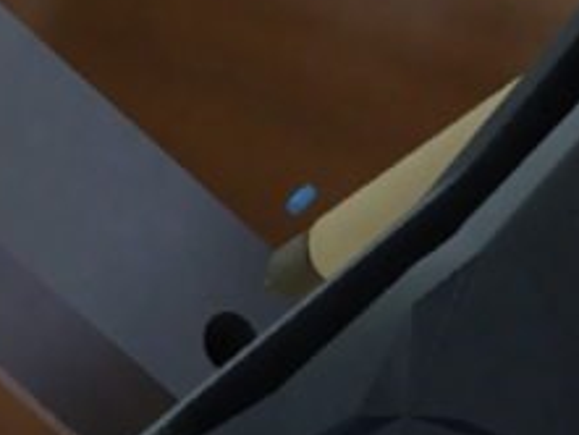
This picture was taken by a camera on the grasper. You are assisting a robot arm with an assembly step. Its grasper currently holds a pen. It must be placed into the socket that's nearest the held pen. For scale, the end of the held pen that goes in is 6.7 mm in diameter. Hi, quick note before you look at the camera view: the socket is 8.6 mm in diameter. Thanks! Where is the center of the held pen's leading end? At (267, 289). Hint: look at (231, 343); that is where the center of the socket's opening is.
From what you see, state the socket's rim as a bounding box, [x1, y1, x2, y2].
[203, 312, 258, 374]
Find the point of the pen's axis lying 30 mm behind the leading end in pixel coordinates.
(382, 212)
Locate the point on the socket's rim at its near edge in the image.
(208, 357)
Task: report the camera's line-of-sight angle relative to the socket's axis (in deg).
34 deg
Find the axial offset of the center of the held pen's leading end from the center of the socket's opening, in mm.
18.7 mm
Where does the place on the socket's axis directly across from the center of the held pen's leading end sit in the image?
(302, 298)
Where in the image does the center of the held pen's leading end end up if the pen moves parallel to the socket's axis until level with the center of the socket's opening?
(197, 335)
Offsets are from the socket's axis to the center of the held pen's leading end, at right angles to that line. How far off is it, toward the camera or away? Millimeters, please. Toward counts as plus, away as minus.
+4.1 mm
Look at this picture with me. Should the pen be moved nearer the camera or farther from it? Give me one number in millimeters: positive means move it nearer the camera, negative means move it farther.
-4.1 mm
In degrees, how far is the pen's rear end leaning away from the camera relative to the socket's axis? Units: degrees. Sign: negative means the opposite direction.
-6
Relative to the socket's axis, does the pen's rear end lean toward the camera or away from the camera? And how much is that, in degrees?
Toward, 6 deg
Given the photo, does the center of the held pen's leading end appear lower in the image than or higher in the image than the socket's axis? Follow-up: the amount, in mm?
Higher, 3.3 mm
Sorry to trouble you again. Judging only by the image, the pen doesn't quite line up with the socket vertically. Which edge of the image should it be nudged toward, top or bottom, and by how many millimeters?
Bottom, 3.3 mm
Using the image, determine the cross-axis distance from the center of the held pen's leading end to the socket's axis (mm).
5.3 mm
